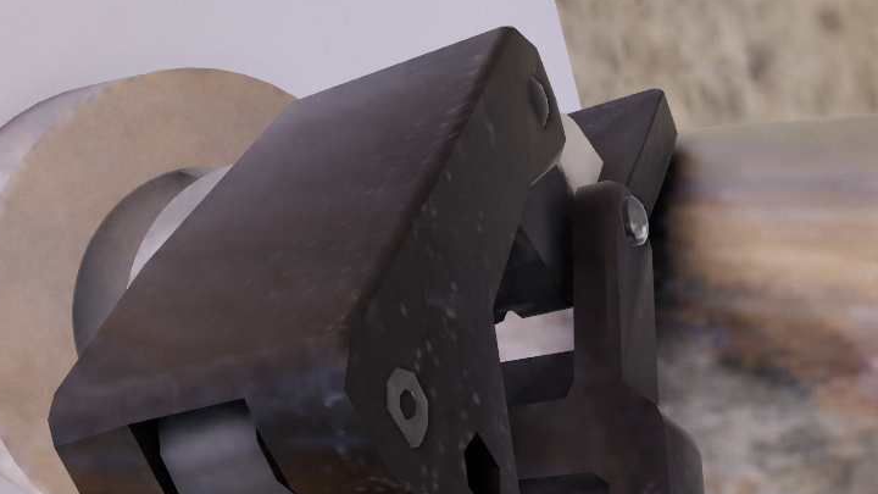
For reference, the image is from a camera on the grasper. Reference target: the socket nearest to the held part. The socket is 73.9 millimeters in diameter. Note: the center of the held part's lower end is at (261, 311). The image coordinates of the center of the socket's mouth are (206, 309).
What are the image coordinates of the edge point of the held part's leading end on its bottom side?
(238, 460)
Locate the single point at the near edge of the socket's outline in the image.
(73, 290)
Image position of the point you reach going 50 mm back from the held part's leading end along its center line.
(383, 333)
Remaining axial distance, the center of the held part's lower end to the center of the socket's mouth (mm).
34 mm
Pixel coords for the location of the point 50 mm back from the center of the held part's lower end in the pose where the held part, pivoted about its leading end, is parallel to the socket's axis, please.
(385, 329)
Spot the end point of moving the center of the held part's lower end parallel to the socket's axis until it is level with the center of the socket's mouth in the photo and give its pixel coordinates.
(194, 302)
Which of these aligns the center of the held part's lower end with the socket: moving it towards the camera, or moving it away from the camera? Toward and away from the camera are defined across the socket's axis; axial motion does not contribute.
Away
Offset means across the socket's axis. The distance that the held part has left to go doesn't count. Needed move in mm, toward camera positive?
-4 mm
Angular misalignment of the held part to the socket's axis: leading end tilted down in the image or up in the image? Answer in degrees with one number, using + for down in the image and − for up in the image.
-1
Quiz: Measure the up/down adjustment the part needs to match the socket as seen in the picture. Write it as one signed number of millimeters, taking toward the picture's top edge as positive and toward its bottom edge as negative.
-1 mm
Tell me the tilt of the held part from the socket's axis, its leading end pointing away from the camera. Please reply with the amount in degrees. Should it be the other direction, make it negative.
0
